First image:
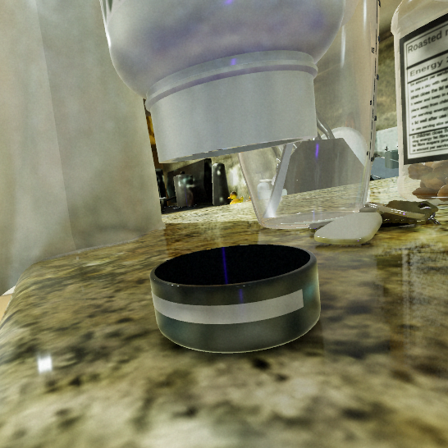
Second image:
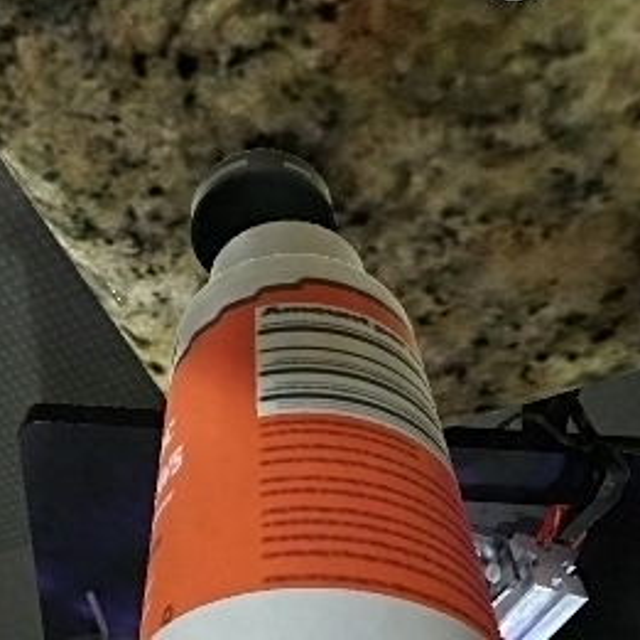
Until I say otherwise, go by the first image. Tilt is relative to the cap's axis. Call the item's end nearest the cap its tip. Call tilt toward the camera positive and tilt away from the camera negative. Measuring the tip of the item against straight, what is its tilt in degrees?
-3°

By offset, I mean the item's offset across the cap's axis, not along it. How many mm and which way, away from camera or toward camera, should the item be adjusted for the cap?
2.6 mm toward the camera.

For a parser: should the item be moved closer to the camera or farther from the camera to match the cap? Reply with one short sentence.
It should be moved closer to the camera.

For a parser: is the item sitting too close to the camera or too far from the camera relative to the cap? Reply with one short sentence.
It is too far from the camera.

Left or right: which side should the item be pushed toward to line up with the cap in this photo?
left

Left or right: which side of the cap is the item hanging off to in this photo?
right

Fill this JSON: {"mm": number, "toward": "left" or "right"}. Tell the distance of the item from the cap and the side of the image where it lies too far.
{"mm": 4.3, "toward": "right"}
